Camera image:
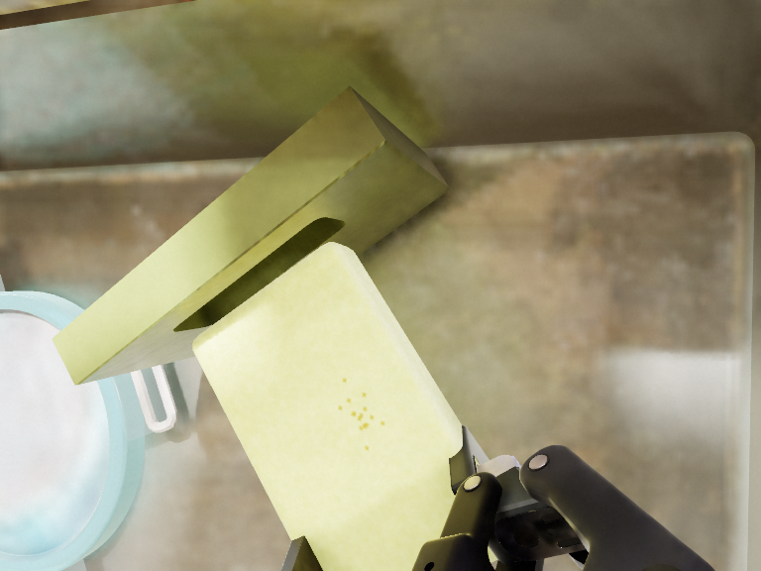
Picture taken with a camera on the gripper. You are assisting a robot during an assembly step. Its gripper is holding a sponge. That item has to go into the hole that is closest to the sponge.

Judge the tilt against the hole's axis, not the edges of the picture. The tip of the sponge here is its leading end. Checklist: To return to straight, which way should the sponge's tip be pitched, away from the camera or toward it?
The tip should be pitched 3.0° toward the camera.
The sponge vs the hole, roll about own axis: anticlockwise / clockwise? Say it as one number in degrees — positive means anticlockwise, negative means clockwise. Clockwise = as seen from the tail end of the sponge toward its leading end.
-4.5
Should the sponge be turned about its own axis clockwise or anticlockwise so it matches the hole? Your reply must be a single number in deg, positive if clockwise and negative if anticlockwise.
-4.5
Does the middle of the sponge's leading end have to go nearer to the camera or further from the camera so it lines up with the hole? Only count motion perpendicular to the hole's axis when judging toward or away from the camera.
nearer
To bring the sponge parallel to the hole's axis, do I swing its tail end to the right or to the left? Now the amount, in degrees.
right, 0.8°
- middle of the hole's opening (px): (259, 277)
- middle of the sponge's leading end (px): (268, 292)
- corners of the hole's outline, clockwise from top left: (167, 333), (319, 215), (350, 222), (212, 326)
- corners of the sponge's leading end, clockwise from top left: (187, 340), (328, 237), (348, 244), (218, 338)
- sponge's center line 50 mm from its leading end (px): (336, 411)
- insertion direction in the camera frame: [-0.53, -0.84, 0.15]
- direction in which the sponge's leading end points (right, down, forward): [-0.52, -0.83, 0.21]
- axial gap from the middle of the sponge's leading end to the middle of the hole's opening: 4.7 mm
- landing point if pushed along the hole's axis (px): (262, 281)
